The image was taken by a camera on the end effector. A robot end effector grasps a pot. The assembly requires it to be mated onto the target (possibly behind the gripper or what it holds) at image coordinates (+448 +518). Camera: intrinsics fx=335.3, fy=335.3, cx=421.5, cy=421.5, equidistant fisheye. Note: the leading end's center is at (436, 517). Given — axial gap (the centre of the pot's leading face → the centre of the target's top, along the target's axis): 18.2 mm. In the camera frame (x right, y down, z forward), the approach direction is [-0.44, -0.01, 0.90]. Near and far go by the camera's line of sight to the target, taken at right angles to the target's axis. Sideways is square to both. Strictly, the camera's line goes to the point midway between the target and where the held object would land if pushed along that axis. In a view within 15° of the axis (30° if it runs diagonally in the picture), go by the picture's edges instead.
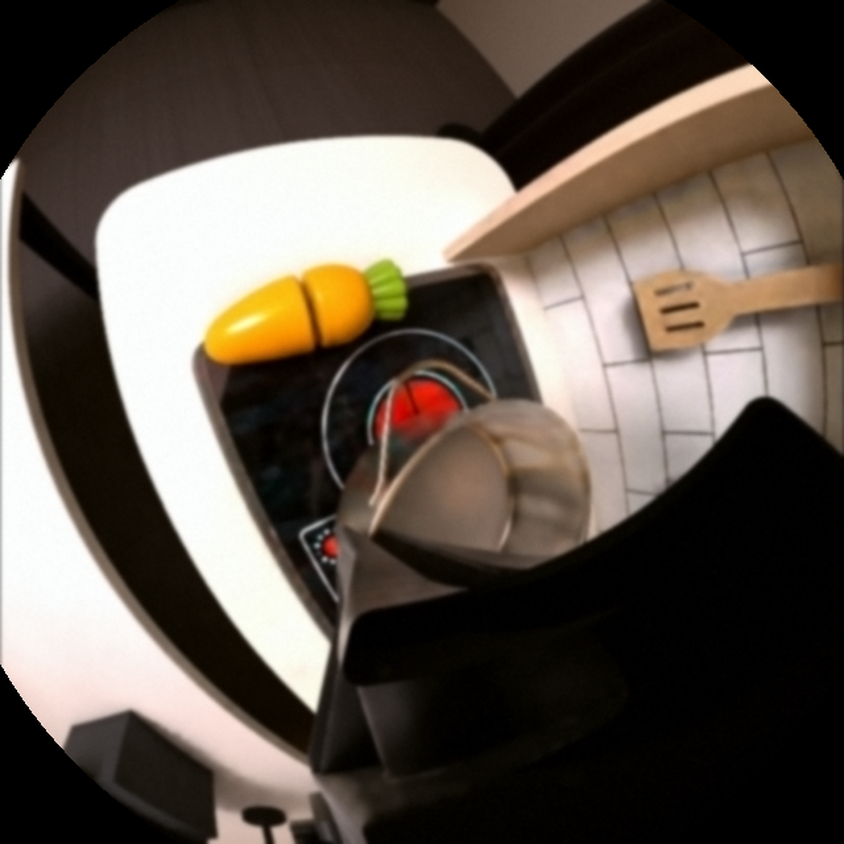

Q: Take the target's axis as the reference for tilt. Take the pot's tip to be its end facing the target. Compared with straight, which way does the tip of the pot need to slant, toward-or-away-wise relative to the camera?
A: Away from the camera

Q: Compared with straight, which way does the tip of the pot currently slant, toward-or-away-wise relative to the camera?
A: Toward the camera

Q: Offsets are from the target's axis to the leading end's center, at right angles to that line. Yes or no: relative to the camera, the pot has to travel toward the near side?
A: No

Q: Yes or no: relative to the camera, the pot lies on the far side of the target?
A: No

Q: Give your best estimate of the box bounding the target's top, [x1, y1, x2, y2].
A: [200, 271, 575, 714]

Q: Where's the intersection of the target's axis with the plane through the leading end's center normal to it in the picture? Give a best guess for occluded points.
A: (465, 526)

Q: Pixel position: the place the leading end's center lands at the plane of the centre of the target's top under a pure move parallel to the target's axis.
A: (420, 508)

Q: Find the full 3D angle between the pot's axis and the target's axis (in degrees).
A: 5
